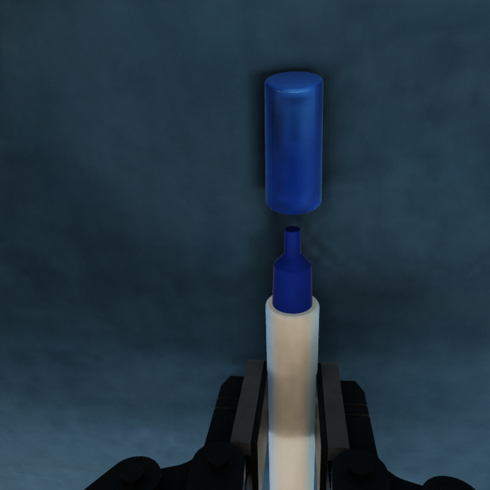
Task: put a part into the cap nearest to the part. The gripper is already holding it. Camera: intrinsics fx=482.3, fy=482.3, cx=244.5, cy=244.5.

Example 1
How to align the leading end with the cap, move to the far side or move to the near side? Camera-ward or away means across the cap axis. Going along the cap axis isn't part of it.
far side
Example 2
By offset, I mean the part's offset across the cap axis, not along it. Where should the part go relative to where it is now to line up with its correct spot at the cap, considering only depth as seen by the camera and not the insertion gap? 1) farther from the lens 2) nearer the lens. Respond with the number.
1
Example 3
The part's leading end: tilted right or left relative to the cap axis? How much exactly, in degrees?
0°
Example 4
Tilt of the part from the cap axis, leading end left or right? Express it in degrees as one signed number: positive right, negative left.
0
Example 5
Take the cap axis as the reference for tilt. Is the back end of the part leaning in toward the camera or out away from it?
toward
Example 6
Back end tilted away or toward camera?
toward
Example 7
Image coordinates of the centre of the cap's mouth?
(293, 200)
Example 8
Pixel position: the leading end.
(292, 229)
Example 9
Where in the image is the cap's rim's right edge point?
(319, 200)
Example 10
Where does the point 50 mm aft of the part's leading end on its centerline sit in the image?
(291, 383)
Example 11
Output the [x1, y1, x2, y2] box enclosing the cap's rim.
[267, 187, 319, 213]
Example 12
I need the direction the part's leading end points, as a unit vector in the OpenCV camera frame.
[-0.04, -0.91, -0.41]
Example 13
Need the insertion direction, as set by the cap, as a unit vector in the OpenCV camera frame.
[-0.06, -0.81, -0.58]
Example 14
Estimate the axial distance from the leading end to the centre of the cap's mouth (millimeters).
6.1 mm
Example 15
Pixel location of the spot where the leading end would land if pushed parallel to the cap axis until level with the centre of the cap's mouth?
(292, 208)
